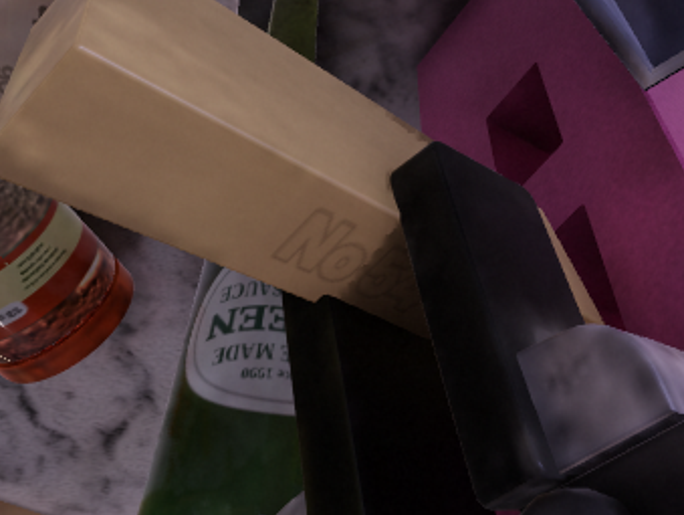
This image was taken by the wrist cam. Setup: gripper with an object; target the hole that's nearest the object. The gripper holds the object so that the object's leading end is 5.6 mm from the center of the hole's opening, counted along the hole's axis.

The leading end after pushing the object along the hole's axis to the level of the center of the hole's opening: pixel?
x=565, y=304
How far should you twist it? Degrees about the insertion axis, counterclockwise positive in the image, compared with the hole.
-8
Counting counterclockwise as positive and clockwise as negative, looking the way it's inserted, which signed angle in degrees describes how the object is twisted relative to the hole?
8°
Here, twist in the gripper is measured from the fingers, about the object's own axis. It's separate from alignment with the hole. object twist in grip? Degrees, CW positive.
-9°
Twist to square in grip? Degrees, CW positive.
+9°
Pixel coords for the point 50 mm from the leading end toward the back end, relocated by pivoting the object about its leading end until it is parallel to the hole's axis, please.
x=237, y=163
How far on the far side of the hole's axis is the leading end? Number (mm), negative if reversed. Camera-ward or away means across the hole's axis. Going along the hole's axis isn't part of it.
0.1
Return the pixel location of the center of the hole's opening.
x=565, y=304
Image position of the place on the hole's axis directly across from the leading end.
x=539, y=293
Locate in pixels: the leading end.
x=538, y=292
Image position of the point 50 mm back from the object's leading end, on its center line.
x=272, y=152
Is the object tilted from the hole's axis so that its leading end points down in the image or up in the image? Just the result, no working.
down
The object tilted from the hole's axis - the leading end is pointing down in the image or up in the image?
down
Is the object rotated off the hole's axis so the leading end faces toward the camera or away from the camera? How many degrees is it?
away, 11°
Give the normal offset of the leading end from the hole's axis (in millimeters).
0.1 mm
